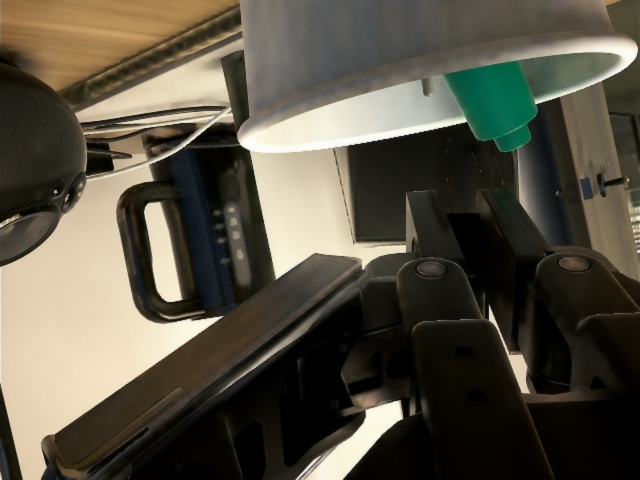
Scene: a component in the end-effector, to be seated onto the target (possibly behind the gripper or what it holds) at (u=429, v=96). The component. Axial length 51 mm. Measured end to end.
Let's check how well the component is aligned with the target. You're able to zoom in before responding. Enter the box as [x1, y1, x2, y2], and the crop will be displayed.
[310, 30, 530, 250]
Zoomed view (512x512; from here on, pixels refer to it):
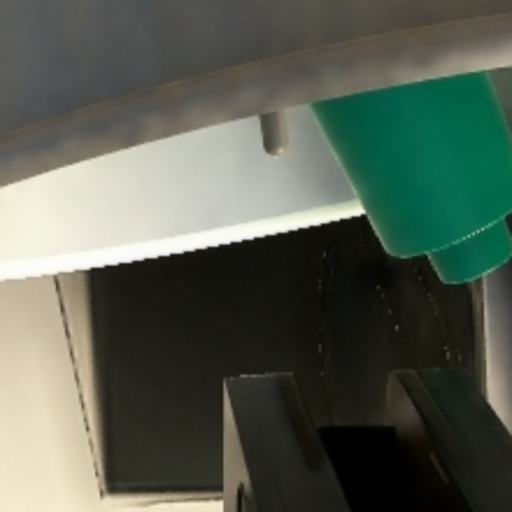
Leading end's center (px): [339, 426]
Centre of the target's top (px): [278, 154]
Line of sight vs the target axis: 82 degrees
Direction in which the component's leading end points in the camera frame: [-0.04, -1.00, -0.05]
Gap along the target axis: 28.0 mm
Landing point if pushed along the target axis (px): [280, 150]
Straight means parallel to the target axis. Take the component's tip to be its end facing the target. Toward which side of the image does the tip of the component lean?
Right
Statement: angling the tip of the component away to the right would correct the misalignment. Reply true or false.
false
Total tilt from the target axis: 10 degrees
